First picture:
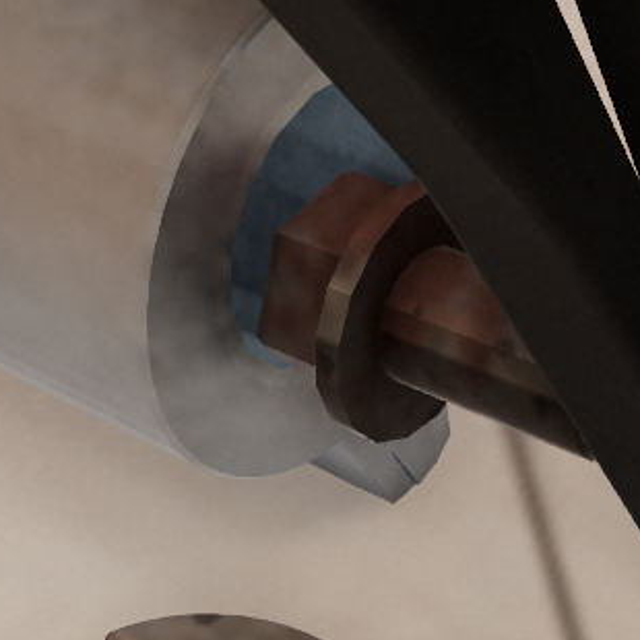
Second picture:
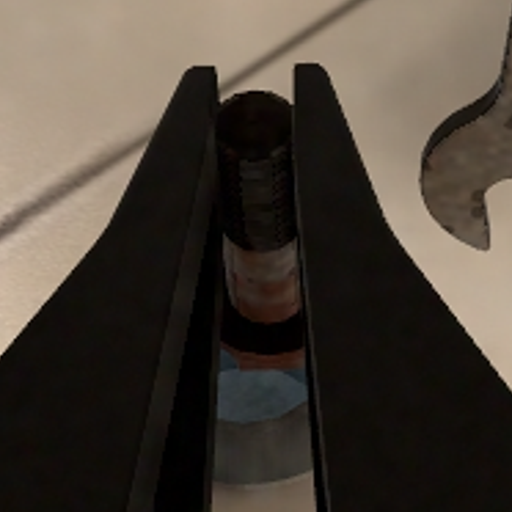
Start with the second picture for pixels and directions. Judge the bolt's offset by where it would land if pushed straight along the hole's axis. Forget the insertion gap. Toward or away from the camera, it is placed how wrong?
Too far away from the camera
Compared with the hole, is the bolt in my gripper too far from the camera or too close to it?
It's too far from the camera.
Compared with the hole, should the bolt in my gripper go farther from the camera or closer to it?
It should go closer to the camera.
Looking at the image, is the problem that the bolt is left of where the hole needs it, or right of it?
It's right of it.
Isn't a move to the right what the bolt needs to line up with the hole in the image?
No
